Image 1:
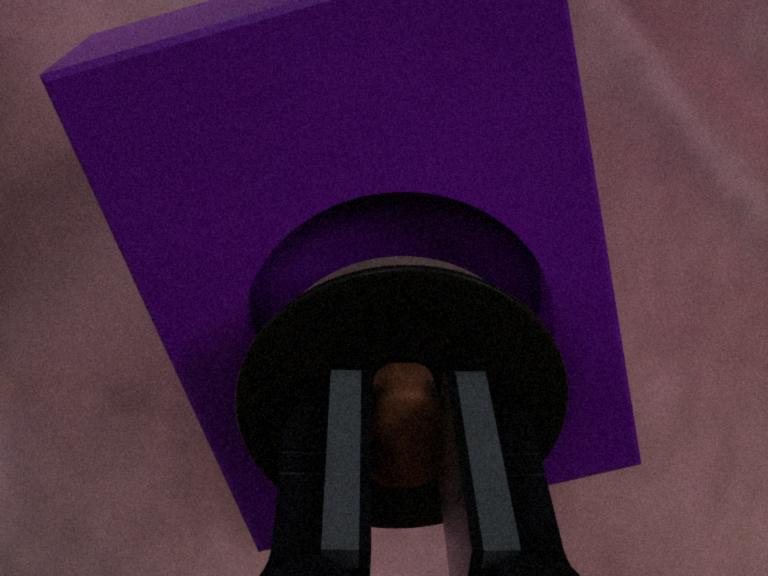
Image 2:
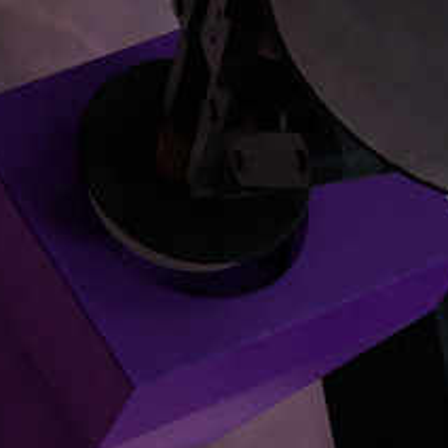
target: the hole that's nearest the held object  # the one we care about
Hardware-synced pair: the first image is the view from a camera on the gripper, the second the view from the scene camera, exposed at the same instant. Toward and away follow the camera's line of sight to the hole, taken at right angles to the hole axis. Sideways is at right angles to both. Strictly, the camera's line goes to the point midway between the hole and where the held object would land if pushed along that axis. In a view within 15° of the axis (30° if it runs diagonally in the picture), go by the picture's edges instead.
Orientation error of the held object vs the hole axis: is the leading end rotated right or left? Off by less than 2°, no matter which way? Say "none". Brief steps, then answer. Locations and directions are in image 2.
Leading end at (182, 187)
10 mm back along its center line: (193, 165)
If it were straight, that would be at (195, 165)
The difference has a component of 2.1 px left
At about 4.04 px/mm, that's 2.1 / 4.04 = 0.5 mm
Its rear end leans asin(0.5 / 10) = 3° that way, so its leading end points right
So: Right
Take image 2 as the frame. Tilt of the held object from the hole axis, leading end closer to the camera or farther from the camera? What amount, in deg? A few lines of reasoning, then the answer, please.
If it were straight, the held object would be seen about 38° from end-on
It's seen about 36° from end-on
Its rear end leans 38 - 36 = 2° closer to the camera, so its leading end points farther from the camera
So: 2° farther
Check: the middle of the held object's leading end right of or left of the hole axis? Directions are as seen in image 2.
Left
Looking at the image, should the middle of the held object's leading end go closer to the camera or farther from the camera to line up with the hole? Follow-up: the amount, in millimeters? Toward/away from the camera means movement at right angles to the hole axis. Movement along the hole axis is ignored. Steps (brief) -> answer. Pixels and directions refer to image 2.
Image 2: leading end at (182, 187), hole at (194, 193)
Image 1: leading end at (399, 366), hole at (399, 337)
Let g be the gap along the axis, d the offset away from image 2's camera, and s the offset to the right in image 2
s ≈ -3.3 mm
In image 2 it looks -0.1 mm out along the axis: 0.61 g + 0.79 d = -0.1
In image 1 it looks 5.6 mm out along the axis: 0.52 g - 0.64 d - 0.56 s = 5.6
Solving: g = 3.6 mm, d = -2.9 mm
So: 2.9 mm farther
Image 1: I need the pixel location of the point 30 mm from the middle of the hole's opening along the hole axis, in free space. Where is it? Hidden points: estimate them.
(409, 432)
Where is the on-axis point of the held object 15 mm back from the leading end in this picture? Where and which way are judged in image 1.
(402, 417)
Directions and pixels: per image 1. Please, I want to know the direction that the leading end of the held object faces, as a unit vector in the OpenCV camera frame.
[-0.03, -0.52, 0.85]
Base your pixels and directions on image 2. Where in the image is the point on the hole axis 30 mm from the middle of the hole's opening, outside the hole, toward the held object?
(232, 129)
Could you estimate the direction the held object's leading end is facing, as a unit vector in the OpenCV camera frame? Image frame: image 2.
[-0.27, 0.48, 0.84]
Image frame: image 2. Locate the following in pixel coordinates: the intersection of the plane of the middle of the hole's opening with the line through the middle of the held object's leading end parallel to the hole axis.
(178, 194)
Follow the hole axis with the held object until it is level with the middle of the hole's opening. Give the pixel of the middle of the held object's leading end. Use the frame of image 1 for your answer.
(398, 356)
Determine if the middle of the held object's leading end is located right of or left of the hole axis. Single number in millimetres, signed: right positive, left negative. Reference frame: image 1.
-0.6
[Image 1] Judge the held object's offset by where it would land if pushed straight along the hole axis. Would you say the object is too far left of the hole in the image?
Yes
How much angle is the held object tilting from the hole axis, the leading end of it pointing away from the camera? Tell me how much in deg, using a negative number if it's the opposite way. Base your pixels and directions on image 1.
-4
